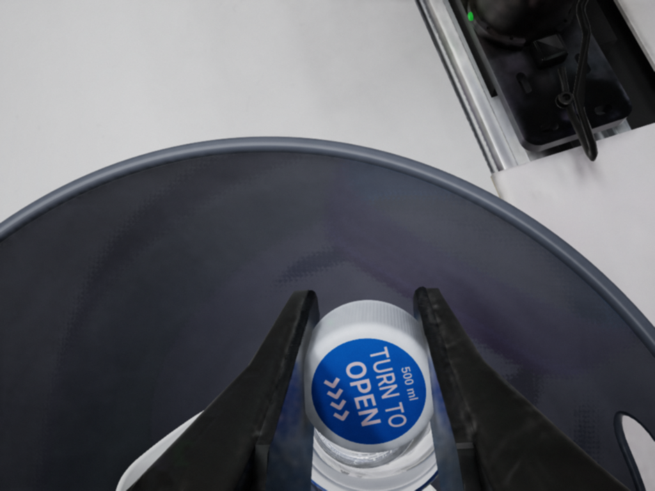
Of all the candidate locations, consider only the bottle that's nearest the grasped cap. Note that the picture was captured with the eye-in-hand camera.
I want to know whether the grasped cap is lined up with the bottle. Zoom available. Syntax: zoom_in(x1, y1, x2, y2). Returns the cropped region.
zoom_in(200, 151, 540, 491)
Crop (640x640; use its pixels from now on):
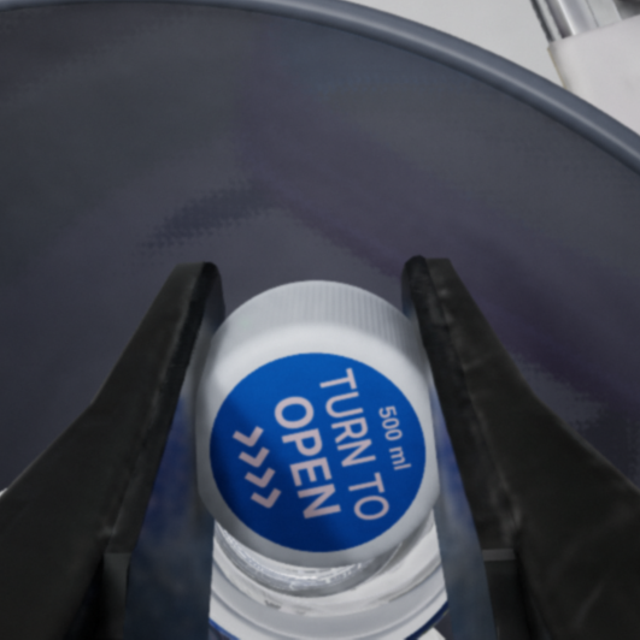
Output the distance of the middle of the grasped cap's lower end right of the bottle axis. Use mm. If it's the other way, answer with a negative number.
+3.0
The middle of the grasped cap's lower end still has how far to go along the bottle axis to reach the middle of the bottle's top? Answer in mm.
Hard to tell when looking along the axis: about 3 to 19 mm. A look from the side would help.
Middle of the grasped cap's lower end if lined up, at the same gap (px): (295, 487)
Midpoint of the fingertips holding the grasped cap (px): (307, 251)
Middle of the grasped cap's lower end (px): (317, 395)
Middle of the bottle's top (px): (300, 486)
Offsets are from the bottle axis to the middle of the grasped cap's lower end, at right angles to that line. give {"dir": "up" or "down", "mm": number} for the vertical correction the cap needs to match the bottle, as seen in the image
{"dir": "down", "mm": 11.3}
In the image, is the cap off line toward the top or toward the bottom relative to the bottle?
Toward the top
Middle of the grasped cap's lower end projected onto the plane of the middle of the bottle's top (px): (320, 401)
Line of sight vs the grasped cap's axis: 23°
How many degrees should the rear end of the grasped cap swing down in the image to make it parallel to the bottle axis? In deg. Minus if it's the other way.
-27
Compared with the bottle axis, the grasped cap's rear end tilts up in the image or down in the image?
Down
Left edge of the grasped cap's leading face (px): (197, 397)
